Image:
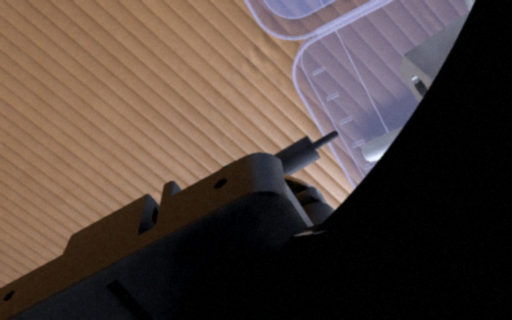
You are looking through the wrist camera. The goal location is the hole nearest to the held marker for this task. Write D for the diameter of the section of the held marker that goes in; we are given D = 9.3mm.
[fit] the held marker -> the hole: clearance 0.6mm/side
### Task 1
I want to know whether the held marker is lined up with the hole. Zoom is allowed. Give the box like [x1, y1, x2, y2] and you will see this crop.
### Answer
[240, 0, 440, 200]
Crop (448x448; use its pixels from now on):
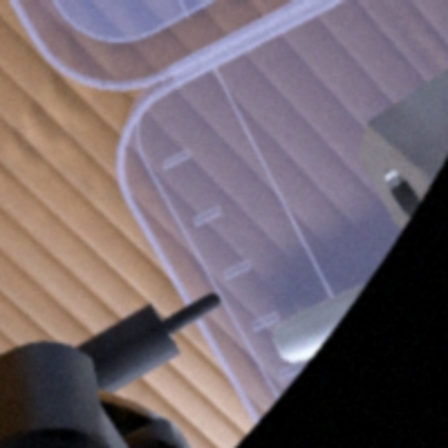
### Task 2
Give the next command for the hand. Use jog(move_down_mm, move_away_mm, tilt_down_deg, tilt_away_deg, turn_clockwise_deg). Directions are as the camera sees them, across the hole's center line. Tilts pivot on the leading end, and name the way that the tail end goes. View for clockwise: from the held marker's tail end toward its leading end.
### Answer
jog(3.0, -0.2, 3, -5, 0)
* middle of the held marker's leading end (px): (220, 296)
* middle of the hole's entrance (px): (406, 198)
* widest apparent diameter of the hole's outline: 69 px
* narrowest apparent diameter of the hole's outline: 21 px
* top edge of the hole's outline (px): (386, 169)
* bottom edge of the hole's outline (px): (426, 226)
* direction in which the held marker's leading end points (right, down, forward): [0.85, -0.51, -0.12]
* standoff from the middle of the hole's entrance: 32 mm
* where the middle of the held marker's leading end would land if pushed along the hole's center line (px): (395, 181)
